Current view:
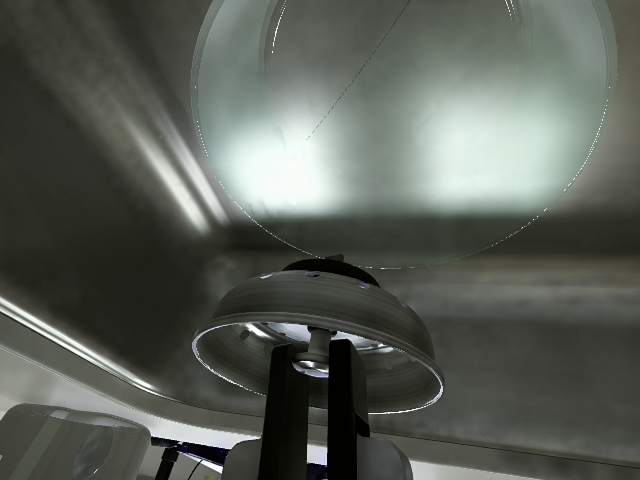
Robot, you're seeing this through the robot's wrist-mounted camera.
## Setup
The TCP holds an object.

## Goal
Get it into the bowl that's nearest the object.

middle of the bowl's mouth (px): [377, 158]
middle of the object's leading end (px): [334, 256]
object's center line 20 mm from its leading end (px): [327, 299]
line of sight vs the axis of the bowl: 36 degrees
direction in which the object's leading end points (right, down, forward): [0.16, -0.77, 0.62]
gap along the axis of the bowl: 29 mm
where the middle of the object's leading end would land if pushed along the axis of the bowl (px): [342, 208]
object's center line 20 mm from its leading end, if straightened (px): [327, 298]
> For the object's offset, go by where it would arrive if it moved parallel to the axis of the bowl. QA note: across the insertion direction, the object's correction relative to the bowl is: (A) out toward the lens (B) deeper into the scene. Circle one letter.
A
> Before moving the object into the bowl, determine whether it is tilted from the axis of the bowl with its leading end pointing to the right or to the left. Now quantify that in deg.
0 degrees
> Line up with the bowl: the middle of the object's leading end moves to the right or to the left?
right
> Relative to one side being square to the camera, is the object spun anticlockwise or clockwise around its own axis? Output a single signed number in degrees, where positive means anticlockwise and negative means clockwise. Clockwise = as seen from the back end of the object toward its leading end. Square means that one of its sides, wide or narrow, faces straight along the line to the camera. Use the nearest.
31
